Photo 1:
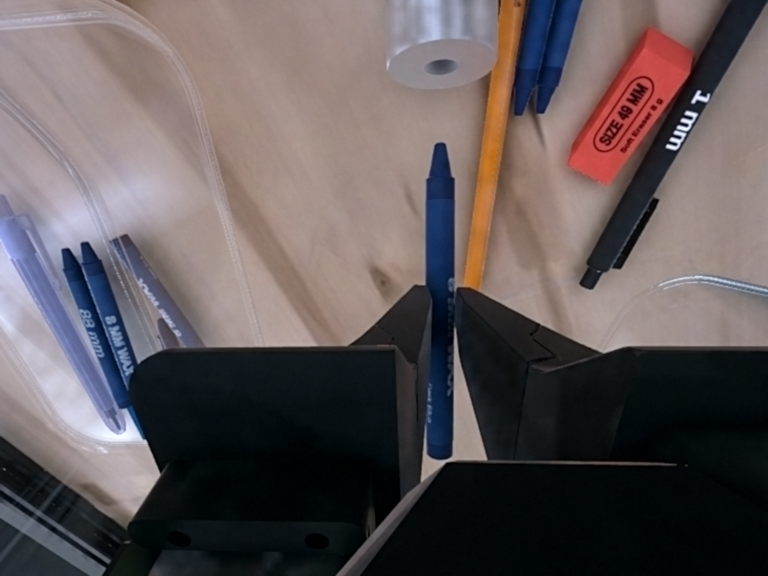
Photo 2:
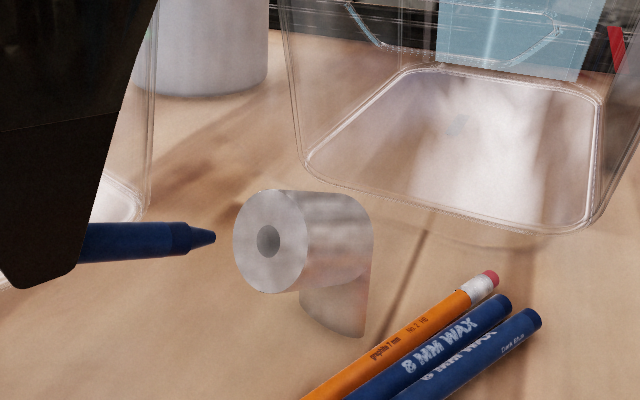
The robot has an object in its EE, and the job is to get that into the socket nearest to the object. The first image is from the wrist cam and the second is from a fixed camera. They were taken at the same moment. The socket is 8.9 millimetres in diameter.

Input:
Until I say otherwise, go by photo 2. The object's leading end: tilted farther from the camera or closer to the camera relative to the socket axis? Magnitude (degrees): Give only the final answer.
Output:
1° closer
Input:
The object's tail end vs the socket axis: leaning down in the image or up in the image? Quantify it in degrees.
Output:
1° down
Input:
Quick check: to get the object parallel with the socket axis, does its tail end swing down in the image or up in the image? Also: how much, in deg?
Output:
1° up
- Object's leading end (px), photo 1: (440, 143)
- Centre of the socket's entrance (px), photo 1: (441, 67)
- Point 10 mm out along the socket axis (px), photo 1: (441, 106)
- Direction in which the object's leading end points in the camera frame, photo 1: [-0.02, -0.99, -0.13]
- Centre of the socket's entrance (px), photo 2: (268, 241)
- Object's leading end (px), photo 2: (212, 237)
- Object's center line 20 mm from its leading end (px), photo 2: (141, 240)
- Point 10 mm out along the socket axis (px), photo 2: (241, 242)
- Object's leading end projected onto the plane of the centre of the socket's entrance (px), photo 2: (268, 235)
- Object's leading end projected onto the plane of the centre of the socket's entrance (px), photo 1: (439, 64)
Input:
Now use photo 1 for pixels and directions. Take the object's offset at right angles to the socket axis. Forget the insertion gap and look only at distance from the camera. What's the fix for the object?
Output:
Move it away from the camera.
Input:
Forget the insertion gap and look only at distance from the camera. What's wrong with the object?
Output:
Too close to the camera.
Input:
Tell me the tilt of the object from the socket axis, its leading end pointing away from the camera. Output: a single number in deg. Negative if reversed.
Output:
-1
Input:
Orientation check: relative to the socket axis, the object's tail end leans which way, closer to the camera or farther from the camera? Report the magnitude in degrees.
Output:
1° farther
